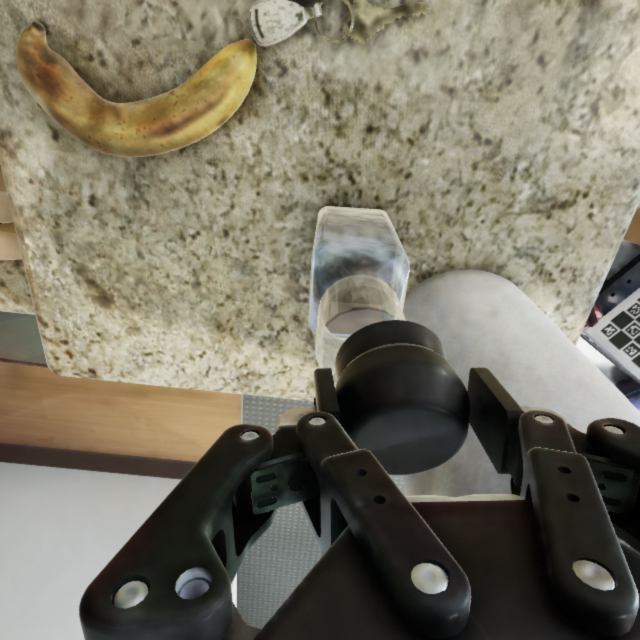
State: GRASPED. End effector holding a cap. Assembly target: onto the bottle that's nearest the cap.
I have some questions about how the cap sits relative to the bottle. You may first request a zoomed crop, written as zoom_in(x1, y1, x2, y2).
zoom_in(320, 210, 600, 490)
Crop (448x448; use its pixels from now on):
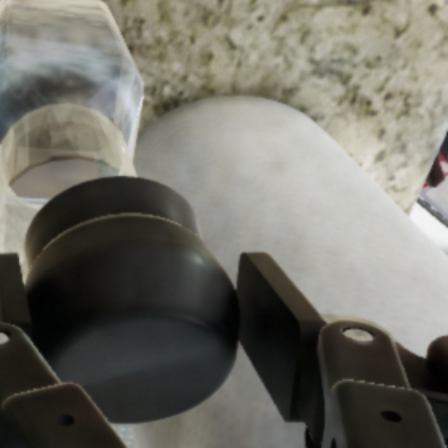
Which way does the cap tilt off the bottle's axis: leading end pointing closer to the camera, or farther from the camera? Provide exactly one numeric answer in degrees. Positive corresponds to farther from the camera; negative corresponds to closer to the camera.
-11
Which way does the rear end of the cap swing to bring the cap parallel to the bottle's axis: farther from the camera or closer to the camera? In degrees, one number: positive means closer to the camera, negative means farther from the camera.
+11
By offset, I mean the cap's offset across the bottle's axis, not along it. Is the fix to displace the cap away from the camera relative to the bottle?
No
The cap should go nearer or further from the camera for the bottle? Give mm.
Nearer, 3.1 mm.
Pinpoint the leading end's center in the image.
(111, 243)
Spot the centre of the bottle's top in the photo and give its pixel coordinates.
(70, 227)
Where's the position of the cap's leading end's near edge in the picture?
(101, 176)
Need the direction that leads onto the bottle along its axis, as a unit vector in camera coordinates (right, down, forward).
[0.03, -0.46, 0.89]
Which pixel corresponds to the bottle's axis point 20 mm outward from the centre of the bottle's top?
(74, 268)
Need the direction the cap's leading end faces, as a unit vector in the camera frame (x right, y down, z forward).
[-0.02, -0.62, 0.79]
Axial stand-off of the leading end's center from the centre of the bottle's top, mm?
6.3 mm
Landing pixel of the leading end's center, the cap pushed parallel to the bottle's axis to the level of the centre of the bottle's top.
(108, 231)
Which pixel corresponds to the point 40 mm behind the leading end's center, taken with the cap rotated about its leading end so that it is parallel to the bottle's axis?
(131, 342)
